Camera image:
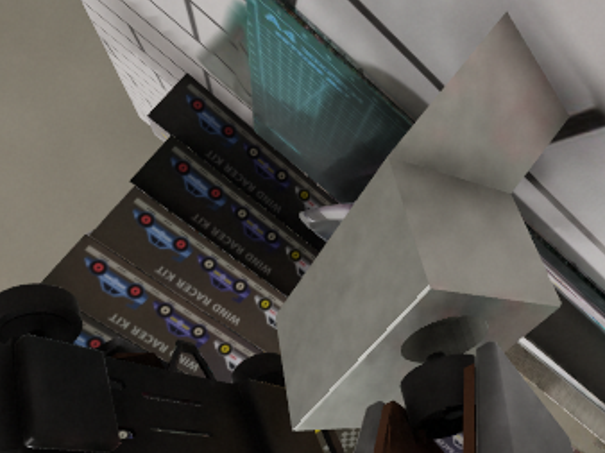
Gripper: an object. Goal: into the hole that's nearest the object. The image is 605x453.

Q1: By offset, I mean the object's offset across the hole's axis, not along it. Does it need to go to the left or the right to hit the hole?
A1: right
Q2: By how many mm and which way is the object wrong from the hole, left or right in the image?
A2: 2.7 mm left
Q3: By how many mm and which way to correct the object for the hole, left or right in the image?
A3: 2.7 mm right
